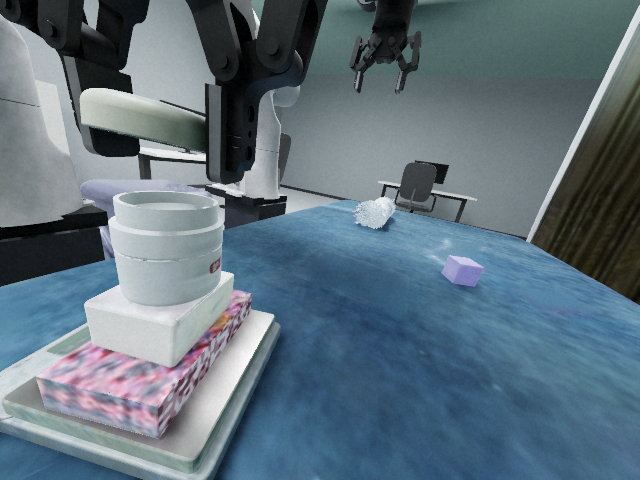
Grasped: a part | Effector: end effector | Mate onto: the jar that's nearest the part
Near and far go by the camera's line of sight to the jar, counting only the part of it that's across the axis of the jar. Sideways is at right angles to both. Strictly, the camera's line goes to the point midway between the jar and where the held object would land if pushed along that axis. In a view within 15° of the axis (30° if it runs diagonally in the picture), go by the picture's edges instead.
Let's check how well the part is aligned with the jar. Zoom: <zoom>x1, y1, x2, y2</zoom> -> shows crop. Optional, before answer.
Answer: <zoom>50, 90, 290, 330</zoom>
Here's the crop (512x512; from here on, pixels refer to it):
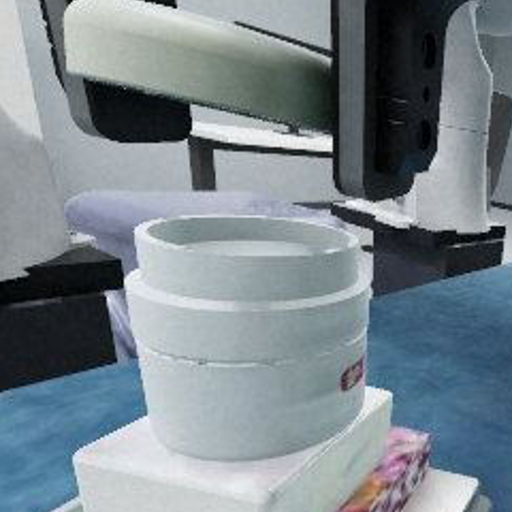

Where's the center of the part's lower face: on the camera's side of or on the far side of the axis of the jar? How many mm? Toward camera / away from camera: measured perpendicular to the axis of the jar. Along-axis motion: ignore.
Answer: Hard to tell from this view: somewhere between 5.0 mm to the camera's side and 6.0 mm to the far side. I'd look again from closer, or from another side.

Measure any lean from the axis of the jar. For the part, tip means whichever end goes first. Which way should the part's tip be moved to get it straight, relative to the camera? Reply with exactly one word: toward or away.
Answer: away

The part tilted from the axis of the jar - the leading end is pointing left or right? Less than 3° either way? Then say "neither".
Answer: left

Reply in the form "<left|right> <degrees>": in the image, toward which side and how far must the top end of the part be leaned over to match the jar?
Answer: left 4.7
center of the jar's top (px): (258, 232)
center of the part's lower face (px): (249, 115)
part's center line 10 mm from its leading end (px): (250, 67)
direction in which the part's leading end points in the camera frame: [-0.21, 0.95, 0.25]
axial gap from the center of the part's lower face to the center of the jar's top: 26.2 mm
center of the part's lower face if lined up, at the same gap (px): (251, 116)
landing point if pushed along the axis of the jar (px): (256, 232)
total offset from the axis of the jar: 0.4 mm
